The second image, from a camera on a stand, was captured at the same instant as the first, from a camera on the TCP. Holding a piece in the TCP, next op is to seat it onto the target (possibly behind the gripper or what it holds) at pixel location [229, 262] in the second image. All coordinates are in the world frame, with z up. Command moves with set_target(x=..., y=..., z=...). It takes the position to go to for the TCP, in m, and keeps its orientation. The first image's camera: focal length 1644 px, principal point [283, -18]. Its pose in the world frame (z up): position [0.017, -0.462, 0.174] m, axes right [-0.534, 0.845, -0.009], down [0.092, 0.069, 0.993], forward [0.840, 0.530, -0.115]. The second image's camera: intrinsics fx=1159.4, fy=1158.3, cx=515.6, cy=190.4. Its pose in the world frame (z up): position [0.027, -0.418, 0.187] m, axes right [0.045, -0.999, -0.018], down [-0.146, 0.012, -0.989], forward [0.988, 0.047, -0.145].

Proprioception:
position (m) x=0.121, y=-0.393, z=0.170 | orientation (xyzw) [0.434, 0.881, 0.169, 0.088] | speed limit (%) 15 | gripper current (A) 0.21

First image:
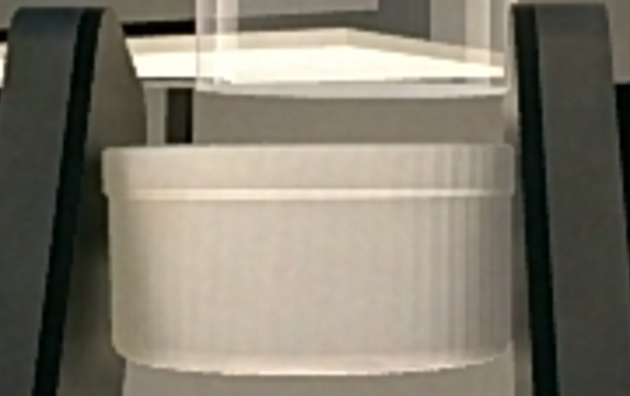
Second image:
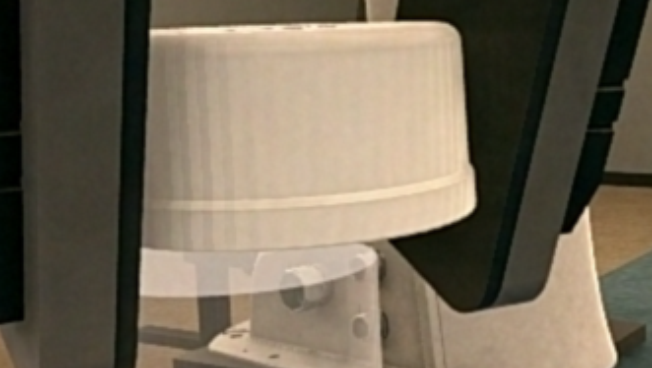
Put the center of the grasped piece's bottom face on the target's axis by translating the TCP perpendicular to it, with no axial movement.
set_target(x=0.124, y=-0.387, z=0.170)
